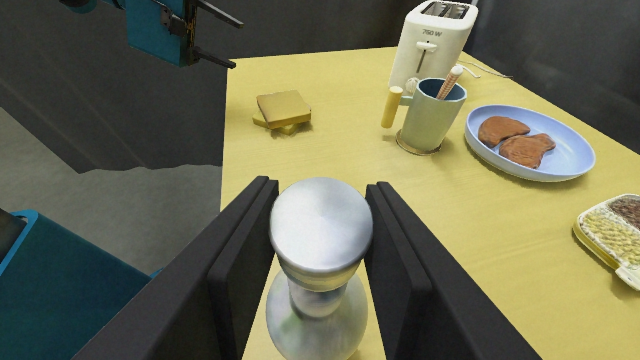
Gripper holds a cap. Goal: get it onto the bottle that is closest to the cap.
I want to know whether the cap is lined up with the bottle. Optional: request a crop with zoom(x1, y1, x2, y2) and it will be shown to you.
zoom(250, 180, 400, 330)
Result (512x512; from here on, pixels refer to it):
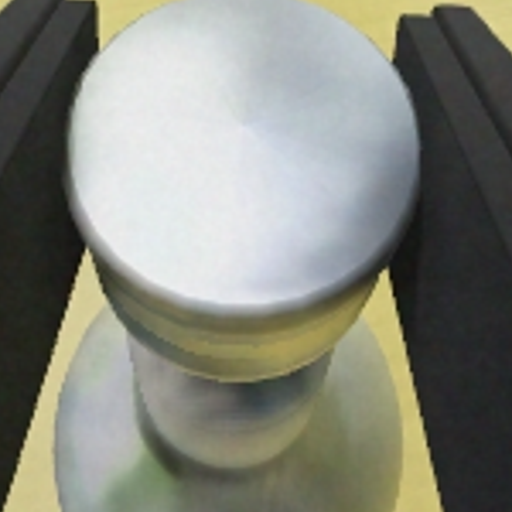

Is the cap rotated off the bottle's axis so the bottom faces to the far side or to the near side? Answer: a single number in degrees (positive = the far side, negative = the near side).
3.8
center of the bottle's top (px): (231, 313)
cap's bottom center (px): (237, 227)
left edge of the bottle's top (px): (125, 310)
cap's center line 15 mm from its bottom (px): (241, 165)
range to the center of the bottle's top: 10.6 cm
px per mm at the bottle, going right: 7.8
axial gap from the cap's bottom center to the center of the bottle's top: 26 mm
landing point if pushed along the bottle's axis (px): (234, 314)
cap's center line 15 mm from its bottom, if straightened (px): (239, 154)
